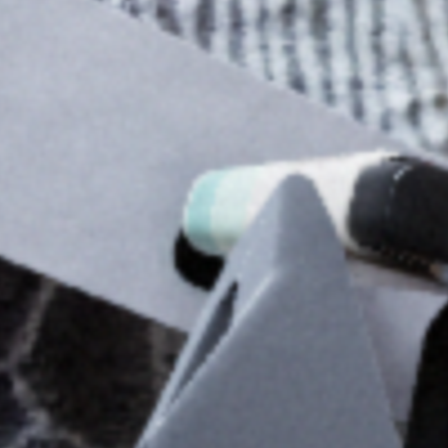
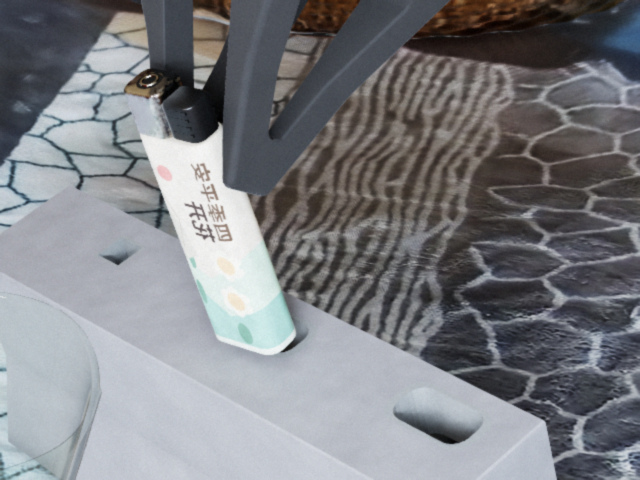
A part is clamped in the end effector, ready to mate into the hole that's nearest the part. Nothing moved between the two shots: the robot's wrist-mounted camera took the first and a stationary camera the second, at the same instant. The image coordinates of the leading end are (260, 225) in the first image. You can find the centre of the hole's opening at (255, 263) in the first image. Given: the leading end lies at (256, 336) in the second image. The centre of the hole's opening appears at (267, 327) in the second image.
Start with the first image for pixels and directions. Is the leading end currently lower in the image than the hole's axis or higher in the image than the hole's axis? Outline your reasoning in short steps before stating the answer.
Leading end at (260, 225), hole at (255, 263)
Gap along the axis ≈ 1.8 mm
Pushed straight in, it lands at (257, 224)
Its miss has a component of 38.3 px up in the image
Scale that way ≈ 6.84 px/mm
Offset = 38.3 / 6.84 = 5.6 mm
Final answer: Higher

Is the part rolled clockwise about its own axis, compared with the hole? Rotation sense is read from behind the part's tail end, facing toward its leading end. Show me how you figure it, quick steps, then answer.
Across its leading end, its midline runs from (249, 264) to (271, 185)
Matched to the hole, that would run from (244, 263) to (275, 187)
So it's rolled about 7° counterclockwise
Final answer: No

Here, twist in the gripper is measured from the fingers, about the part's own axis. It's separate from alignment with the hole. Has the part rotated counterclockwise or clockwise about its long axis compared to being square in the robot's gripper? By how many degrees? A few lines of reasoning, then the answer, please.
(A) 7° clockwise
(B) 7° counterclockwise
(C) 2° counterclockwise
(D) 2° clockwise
Across its leading end, its midline runs from (249, 264) to (271, 185)
Square in the fingers, that would run from (245, 263) to (275, 187)
So it's rolled about 7° counterclockwise
Final answer: B
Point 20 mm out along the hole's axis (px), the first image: (287, 267)
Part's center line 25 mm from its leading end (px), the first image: (314, 225)
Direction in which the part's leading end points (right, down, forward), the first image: [-0.35, 0.11, 0.93]
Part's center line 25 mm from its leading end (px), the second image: (229, 262)
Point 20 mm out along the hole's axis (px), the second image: (250, 269)
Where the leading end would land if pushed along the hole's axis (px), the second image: (258, 341)

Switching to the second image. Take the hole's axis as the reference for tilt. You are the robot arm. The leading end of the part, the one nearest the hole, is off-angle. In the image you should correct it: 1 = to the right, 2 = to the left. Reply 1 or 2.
2

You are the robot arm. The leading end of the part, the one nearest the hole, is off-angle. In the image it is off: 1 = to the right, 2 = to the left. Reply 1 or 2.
1
